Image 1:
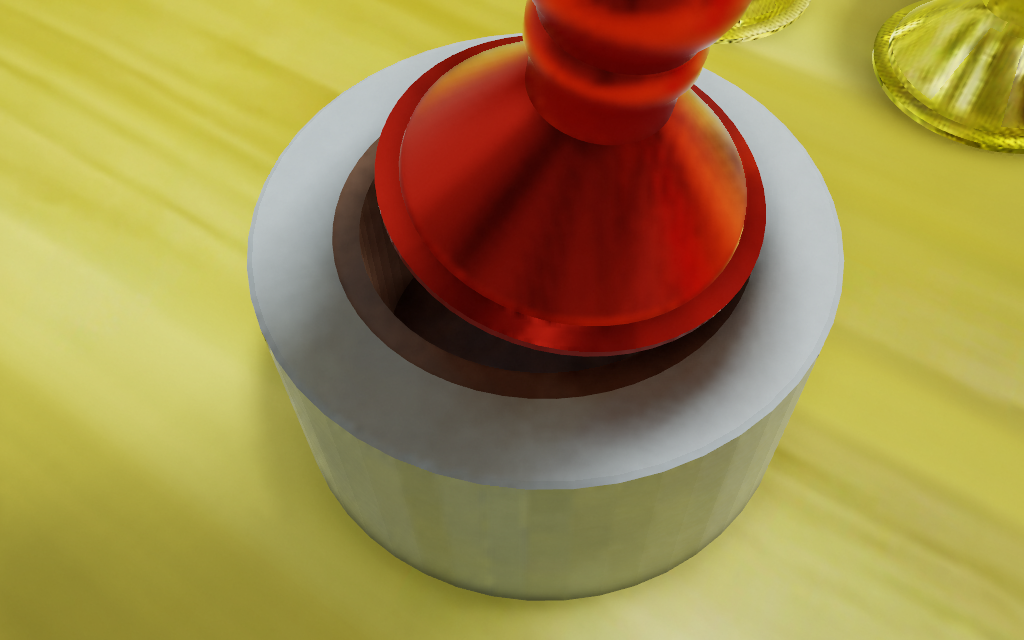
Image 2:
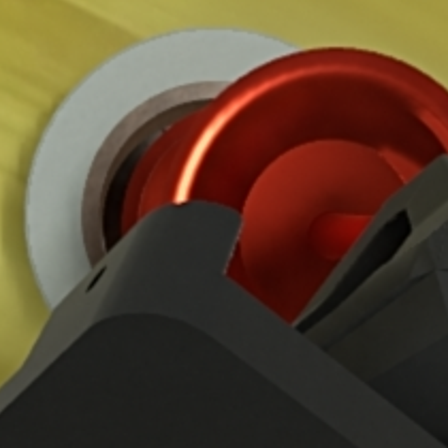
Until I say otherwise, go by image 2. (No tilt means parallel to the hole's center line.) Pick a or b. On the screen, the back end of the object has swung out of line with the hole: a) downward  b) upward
a

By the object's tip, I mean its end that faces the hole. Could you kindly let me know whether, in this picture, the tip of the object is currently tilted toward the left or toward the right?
The tip is tilted toward the left.

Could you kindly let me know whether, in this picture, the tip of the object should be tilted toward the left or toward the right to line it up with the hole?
The tip should be tilted toward the right.

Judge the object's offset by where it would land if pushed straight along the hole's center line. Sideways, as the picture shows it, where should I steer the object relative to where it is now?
Further left

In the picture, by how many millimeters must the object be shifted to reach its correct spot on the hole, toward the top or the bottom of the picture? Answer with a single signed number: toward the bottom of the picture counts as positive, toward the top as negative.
-3 mm

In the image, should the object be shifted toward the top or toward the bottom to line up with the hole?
Toward the top
